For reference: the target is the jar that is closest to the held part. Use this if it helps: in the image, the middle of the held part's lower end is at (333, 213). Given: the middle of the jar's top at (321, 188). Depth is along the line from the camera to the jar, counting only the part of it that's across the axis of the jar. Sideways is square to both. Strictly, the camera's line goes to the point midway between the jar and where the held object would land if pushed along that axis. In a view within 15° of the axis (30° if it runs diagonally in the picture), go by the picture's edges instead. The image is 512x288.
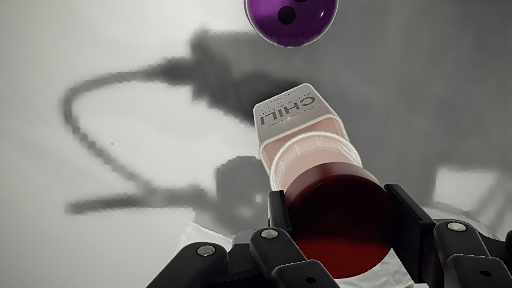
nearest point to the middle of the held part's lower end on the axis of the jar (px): (326, 197)
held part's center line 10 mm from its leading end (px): (338, 224)
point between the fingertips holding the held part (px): (332, 207)

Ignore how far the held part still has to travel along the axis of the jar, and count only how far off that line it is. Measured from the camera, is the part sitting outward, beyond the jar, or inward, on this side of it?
Outward

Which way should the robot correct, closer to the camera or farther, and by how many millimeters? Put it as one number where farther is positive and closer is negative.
-7.7 mm
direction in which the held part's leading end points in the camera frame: [-0.02, -0.27, 0.96]

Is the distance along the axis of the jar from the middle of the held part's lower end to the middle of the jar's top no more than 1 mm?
no
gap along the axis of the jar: 8.9 mm
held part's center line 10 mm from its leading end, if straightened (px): (339, 225)
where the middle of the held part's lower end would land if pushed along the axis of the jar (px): (329, 202)

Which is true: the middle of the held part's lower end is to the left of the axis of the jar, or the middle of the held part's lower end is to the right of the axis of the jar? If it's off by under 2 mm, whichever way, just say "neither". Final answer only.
neither

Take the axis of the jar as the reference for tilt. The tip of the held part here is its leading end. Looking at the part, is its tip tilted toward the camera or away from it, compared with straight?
away

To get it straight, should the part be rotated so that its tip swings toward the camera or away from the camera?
Toward the camera
